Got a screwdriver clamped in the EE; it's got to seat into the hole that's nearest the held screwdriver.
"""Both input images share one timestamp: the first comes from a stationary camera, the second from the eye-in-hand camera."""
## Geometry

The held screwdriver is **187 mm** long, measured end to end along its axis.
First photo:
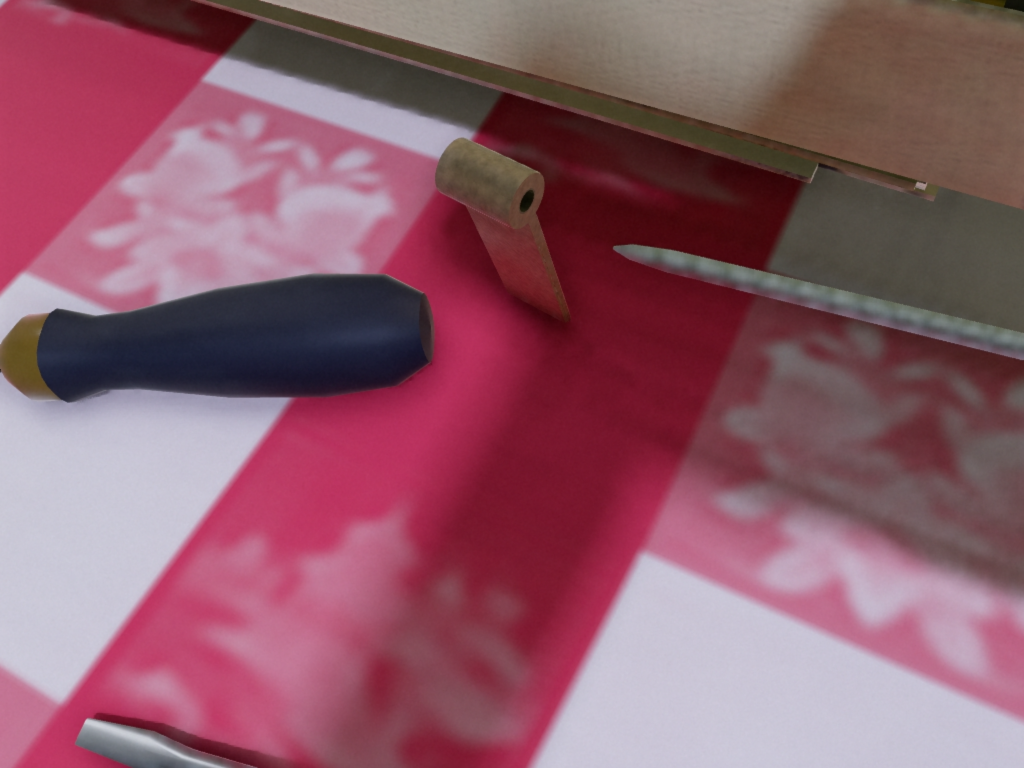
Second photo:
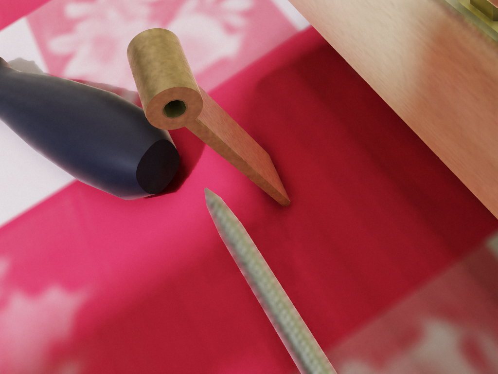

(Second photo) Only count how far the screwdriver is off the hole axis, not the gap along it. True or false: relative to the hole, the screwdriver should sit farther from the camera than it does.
False
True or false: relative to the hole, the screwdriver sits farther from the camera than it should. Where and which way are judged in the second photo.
True
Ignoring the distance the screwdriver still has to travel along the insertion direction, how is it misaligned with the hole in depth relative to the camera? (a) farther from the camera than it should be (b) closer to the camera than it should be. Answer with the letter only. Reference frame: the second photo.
a
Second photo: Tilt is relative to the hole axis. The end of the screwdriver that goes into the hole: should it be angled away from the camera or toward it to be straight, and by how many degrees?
Toward the camera, 8°
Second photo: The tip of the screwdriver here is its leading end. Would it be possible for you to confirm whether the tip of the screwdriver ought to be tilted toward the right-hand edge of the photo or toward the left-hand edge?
It ought to be tilted toward the right-hand edge.
